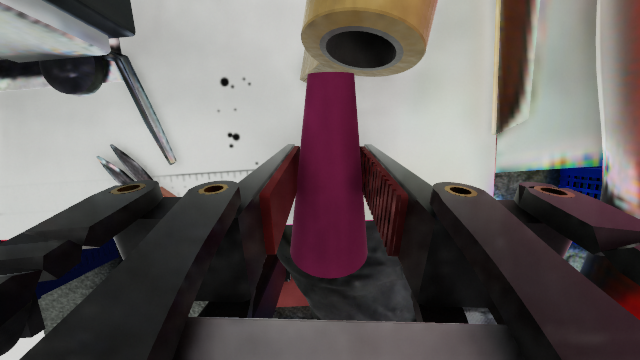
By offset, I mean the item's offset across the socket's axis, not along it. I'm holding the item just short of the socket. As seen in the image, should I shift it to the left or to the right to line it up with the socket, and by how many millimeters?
To the right, 11 mm

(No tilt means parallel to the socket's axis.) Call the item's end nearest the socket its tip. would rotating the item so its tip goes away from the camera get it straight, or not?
yes

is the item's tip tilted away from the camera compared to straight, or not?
no

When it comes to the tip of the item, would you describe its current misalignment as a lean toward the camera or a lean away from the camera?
Toward

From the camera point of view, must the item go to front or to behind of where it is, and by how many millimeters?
To front, 4 mm

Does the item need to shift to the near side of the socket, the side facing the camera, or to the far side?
near

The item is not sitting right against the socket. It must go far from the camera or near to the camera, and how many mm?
Near to the camera, by 4 mm.

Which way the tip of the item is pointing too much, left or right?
It points too much to the left.
